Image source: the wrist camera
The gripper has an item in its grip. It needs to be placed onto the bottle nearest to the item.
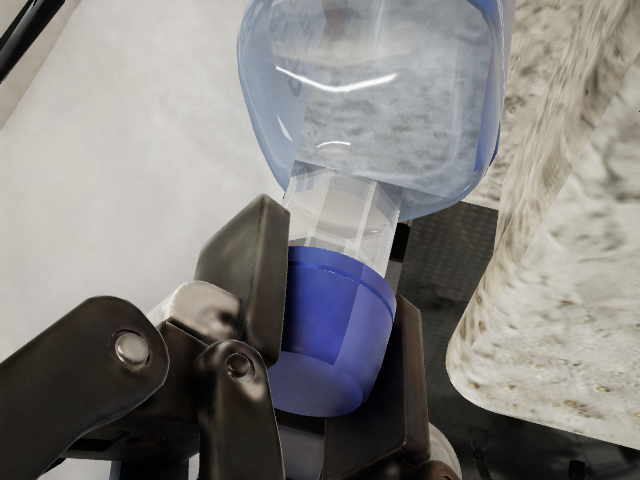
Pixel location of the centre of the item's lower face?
(319, 290)
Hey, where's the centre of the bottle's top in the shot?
(322, 270)
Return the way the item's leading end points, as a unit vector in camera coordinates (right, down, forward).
[0.20, -0.77, 0.60]
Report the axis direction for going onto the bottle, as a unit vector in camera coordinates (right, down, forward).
[0.24, -0.79, 0.56]
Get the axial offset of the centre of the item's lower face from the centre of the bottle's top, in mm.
4.8
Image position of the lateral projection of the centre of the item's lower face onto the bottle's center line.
(316, 290)
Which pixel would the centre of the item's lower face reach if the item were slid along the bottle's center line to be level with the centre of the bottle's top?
(325, 271)
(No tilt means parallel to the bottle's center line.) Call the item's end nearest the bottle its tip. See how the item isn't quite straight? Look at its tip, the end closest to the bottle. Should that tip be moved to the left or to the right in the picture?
Right
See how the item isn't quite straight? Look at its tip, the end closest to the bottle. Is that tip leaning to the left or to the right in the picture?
Left
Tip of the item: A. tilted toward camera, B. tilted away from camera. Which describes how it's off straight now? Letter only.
B
